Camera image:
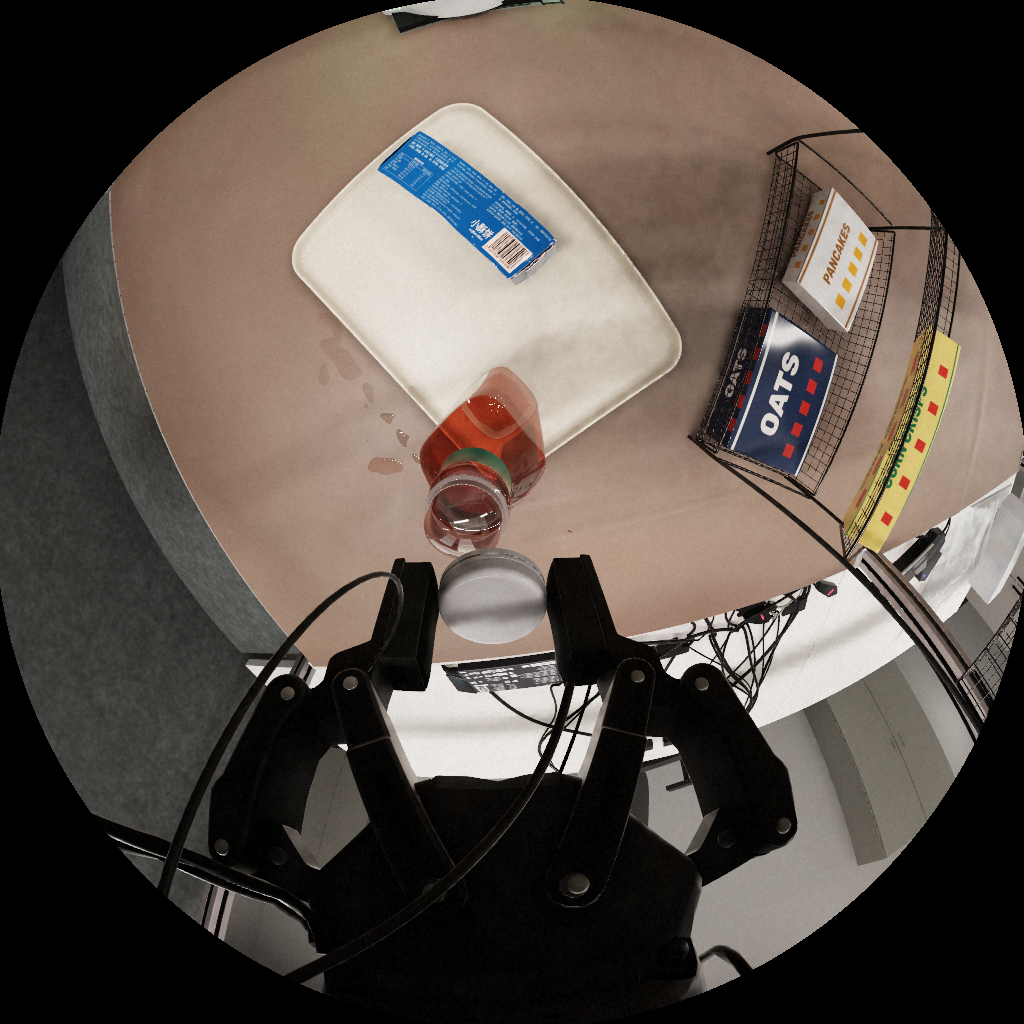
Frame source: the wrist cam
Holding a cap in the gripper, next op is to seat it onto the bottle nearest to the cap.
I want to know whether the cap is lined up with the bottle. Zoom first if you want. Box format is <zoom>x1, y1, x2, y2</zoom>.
<zoom>380, 390, 660, 670</zoom>
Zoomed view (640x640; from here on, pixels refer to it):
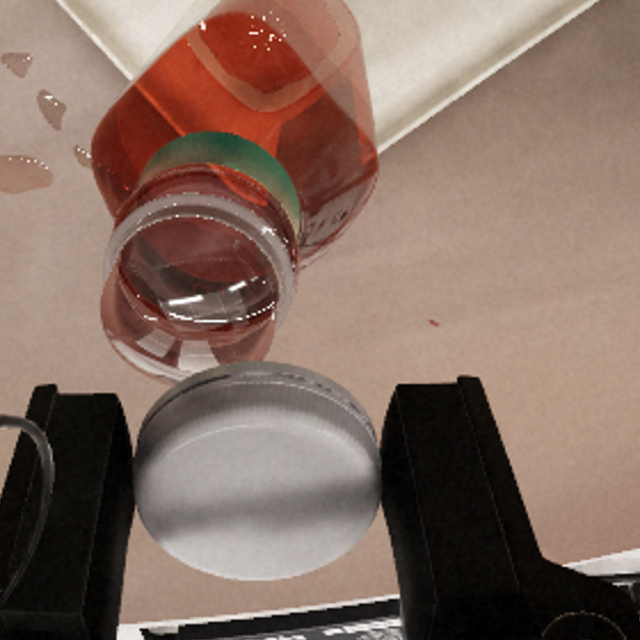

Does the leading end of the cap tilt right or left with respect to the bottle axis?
Left

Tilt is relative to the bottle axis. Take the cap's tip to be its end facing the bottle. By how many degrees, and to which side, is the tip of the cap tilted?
5.1° to the left

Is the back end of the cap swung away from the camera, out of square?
No

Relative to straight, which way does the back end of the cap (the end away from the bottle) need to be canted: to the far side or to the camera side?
Far side

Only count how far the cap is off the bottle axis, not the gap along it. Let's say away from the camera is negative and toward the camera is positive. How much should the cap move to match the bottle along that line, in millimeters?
+0.9 mm

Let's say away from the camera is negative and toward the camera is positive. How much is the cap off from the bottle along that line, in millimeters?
-0.9 mm
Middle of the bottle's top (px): (186, 321)
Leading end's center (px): (257, 457)
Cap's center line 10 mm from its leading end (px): (258, 500)
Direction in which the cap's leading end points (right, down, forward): [-0.06, -0.50, 0.86]
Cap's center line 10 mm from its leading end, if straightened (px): (252, 500)
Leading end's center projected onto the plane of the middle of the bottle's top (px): (270, 341)
